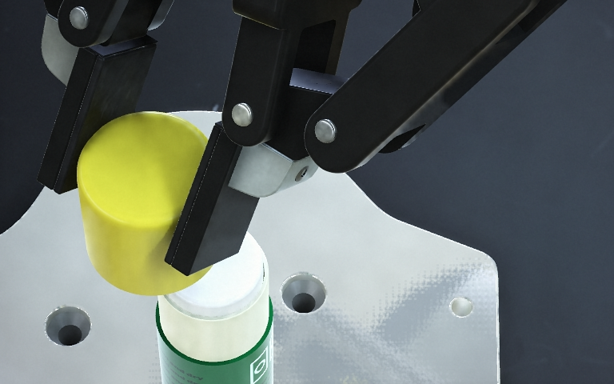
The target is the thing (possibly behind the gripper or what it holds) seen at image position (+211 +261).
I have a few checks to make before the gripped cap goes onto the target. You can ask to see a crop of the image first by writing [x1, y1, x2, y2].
[10, 64, 330, 384]
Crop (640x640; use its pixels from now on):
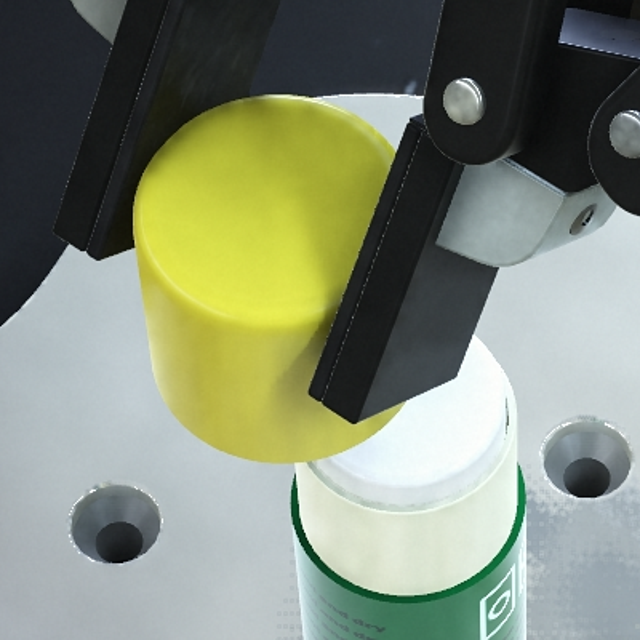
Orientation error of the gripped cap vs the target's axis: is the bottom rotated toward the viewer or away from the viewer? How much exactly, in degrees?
toward, 1°
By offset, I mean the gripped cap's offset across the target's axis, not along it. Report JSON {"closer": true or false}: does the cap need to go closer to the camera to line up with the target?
{"closer": false}
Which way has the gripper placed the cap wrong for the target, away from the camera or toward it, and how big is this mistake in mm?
Toward the camera, 4.4 mm.
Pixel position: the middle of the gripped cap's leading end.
[287, 347]
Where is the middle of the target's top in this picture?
[402, 394]
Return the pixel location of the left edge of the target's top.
[299, 402]
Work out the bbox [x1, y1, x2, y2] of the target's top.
[301, 307, 504, 482]
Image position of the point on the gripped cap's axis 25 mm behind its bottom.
[275, 225]
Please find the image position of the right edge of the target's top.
[506, 386]
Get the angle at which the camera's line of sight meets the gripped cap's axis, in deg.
32°
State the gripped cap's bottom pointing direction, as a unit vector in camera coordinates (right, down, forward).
[-0.01, 0.55, 0.83]
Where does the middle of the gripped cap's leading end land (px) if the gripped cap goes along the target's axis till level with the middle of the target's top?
[296, 434]
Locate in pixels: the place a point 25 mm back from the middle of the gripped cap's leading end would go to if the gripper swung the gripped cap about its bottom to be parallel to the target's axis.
[276, 227]
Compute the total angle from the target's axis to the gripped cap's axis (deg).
1°
